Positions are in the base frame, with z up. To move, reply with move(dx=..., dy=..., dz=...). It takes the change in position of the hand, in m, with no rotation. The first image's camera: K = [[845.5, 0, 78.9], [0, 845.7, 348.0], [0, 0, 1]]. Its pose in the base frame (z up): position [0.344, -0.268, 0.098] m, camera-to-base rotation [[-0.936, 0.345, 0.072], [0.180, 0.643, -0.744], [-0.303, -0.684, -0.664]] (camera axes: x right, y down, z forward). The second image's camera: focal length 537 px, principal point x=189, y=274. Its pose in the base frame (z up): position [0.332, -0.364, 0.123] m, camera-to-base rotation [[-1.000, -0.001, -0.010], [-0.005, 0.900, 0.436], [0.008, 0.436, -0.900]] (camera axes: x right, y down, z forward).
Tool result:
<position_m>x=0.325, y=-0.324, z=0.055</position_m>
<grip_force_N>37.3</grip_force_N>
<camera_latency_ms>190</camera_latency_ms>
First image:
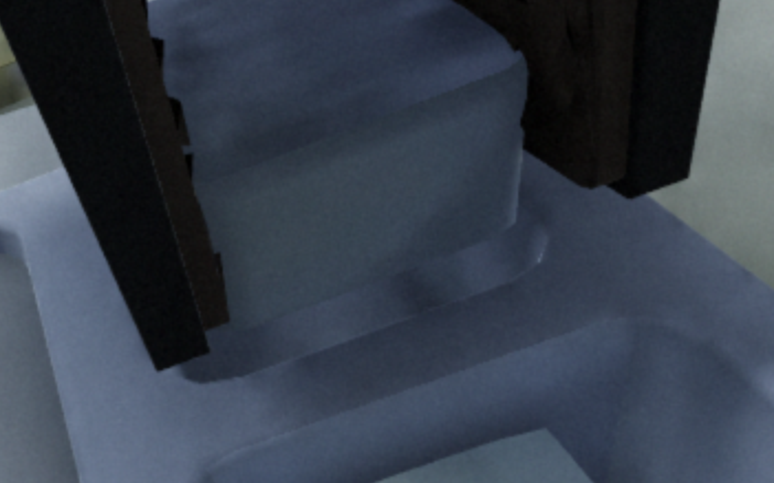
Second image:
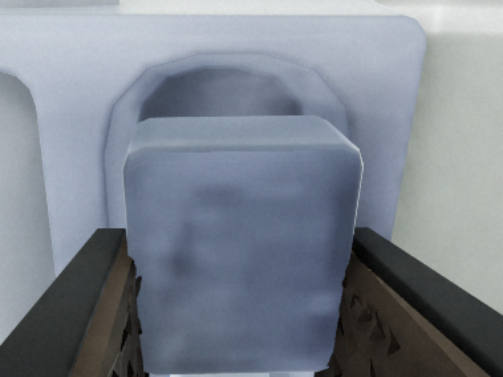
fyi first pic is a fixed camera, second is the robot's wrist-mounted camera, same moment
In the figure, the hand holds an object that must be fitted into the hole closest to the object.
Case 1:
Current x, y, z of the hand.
x=0.325, y=-0.324, z=0.055

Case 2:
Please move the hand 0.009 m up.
move(dx=0.000, dy=0.000, dz=0.009)

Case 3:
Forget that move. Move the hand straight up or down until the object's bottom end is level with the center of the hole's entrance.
move(dx=0.000, dy=0.000, dz=-0.003)
